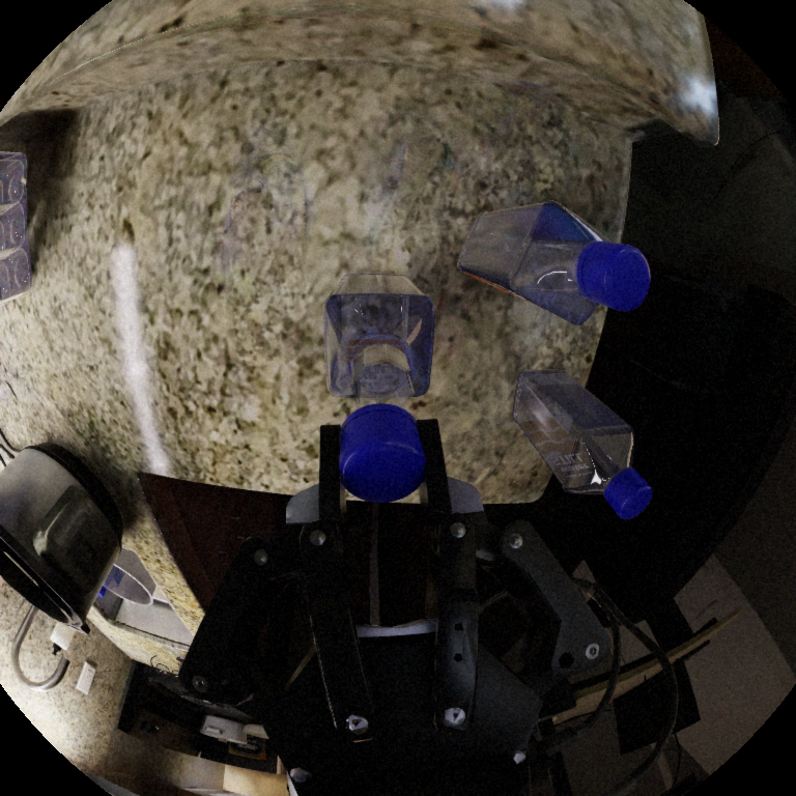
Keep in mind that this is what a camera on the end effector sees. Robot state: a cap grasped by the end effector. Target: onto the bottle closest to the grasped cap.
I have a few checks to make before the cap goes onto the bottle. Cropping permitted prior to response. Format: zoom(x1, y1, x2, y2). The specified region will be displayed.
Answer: zoom(220, 350, 450, 580)
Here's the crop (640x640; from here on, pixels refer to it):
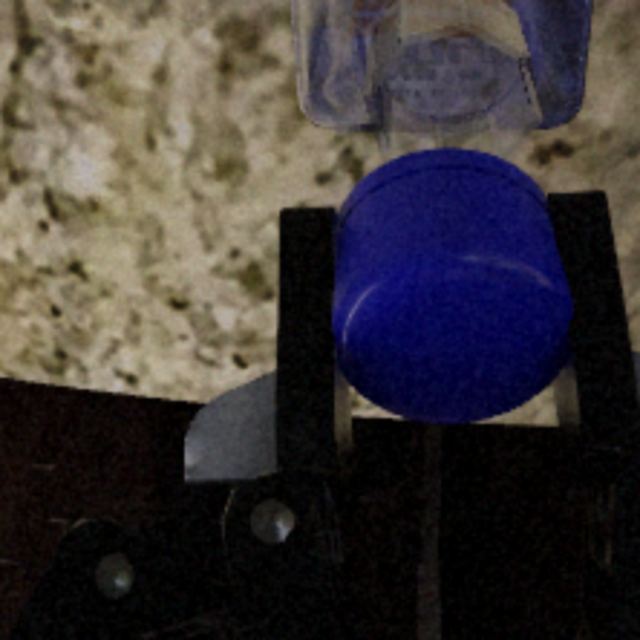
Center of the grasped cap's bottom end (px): x=445, y=241
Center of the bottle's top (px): x=453, y=107
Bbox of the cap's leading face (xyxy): [333, 148, 554, 321]
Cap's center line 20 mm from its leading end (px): x=454, y=340
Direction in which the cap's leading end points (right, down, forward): [-0.10, -0.53, 0.84]
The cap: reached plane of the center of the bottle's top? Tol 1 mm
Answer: No
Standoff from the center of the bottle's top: 10 mm
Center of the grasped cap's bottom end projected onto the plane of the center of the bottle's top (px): x=442, y=204
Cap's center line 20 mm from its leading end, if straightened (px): x=451, y=328
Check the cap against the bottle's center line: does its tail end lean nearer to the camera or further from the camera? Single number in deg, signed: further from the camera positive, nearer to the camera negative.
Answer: 5.9
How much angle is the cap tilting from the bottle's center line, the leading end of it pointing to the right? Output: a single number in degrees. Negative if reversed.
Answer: -0.8
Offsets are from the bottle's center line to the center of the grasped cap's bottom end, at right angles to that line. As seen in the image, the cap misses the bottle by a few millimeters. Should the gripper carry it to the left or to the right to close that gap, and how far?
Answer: To the right, 3 mm
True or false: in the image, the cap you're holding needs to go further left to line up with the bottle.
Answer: False
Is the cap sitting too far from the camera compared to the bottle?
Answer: Yes
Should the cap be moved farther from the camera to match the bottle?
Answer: No
